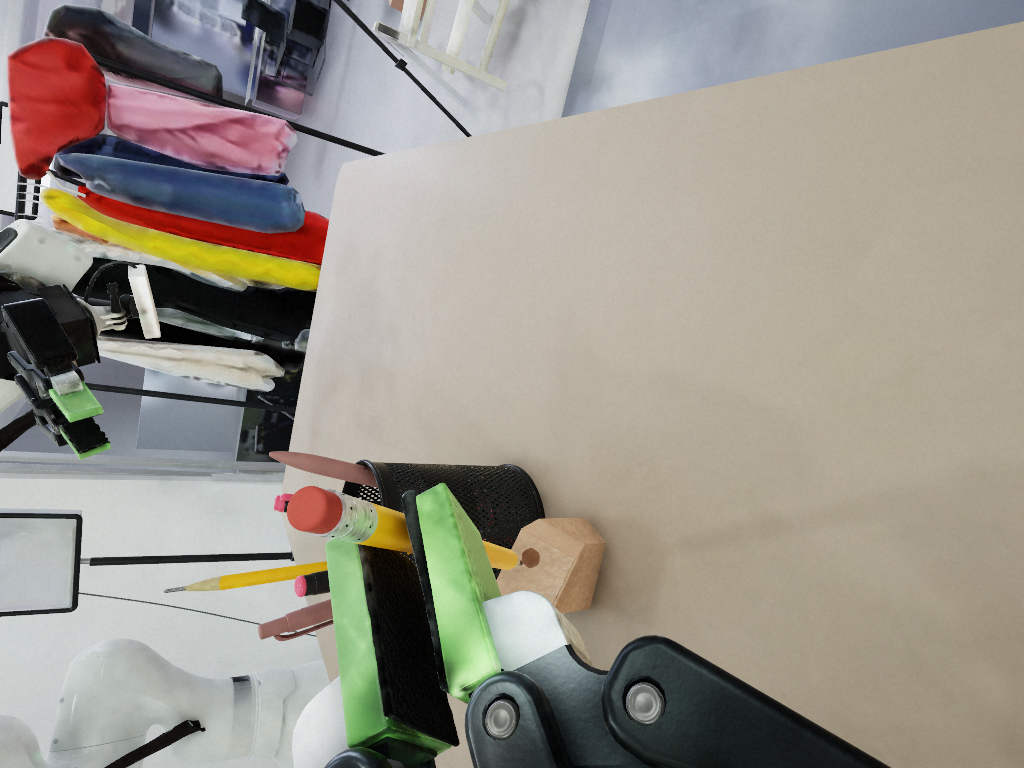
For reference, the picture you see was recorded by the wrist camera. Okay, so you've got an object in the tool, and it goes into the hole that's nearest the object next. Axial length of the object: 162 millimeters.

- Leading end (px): (521, 563)
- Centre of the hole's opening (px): (530, 558)
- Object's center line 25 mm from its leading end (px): (508, 559)
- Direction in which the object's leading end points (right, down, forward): [0.21, 0.35, 0.91]
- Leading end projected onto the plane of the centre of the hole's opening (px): (522, 561)
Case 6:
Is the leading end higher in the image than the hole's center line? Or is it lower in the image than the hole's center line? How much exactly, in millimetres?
1.7 mm lower
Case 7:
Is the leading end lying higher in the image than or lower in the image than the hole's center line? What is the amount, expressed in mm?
1.7 mm lower
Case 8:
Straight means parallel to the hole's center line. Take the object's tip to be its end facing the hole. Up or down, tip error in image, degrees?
Down 12.4°
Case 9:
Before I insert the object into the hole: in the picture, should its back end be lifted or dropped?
Dropped
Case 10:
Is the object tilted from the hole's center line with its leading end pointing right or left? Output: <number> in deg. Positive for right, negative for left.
-0.3
